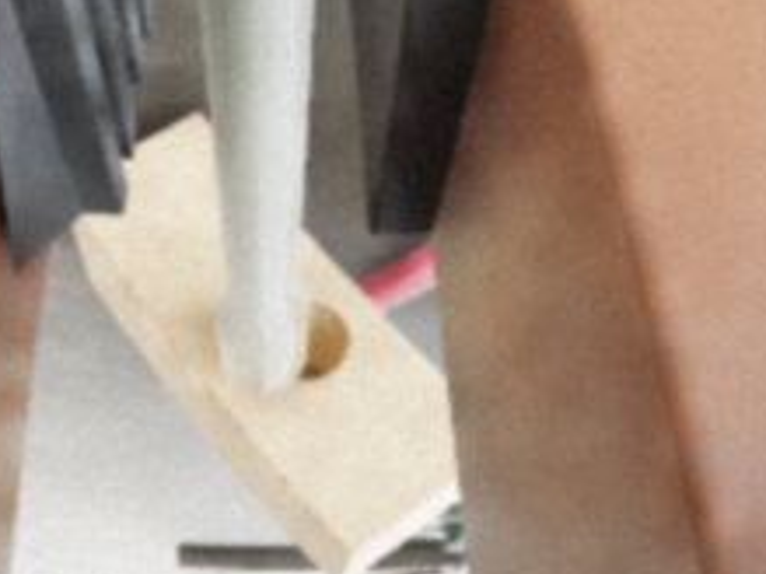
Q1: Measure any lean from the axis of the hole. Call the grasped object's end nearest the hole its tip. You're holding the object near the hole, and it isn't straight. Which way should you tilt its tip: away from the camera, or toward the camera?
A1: toward

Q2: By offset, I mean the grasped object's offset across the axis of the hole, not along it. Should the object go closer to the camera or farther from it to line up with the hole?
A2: Farther

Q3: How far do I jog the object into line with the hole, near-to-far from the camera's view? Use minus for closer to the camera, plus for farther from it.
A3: +5.0 mm

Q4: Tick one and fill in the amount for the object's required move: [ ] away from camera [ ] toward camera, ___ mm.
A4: Away from camera, 5.0 mm

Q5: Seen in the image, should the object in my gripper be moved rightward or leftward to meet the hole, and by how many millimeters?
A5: Rightward, 6.8 mm
